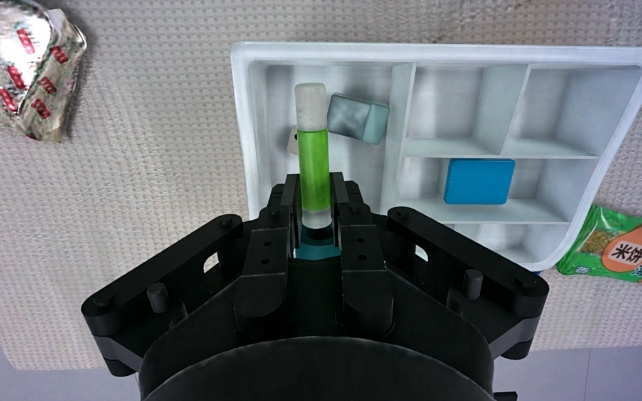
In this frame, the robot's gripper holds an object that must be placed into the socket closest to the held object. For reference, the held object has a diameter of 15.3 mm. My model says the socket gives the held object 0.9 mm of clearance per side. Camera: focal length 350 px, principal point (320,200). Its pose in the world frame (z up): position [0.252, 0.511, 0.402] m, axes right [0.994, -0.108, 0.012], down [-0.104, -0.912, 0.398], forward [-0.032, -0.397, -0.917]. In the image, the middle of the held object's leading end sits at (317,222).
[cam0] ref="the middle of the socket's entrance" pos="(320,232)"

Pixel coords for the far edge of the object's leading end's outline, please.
(316,215)

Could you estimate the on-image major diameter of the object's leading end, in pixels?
29

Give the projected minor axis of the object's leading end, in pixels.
13

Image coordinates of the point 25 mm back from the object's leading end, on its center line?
(314,177)

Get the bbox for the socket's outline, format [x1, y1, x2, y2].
[305, 225, 336, 240]

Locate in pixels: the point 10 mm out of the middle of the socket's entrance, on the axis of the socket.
(320,216)

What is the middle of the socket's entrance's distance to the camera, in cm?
19.3 cm

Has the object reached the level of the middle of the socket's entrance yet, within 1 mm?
No

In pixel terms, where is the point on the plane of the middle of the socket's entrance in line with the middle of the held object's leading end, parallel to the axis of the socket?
(317,235)

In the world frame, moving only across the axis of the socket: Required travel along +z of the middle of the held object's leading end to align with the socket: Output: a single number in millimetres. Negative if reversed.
-4.0

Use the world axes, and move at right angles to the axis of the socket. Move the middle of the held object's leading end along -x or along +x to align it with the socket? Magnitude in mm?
1.8 mm +x

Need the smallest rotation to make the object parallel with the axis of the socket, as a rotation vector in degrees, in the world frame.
[0, 0, 0]

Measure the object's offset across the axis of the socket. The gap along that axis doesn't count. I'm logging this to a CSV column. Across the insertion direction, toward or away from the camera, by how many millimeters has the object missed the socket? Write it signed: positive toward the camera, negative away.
4.0

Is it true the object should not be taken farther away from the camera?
No

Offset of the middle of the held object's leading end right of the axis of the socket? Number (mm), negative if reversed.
-1.9

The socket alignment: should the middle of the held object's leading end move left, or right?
Right

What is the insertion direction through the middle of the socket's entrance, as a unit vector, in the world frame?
[-0.07, -1.00, 0.00]

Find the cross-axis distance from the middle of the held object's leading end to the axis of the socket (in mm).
4.4
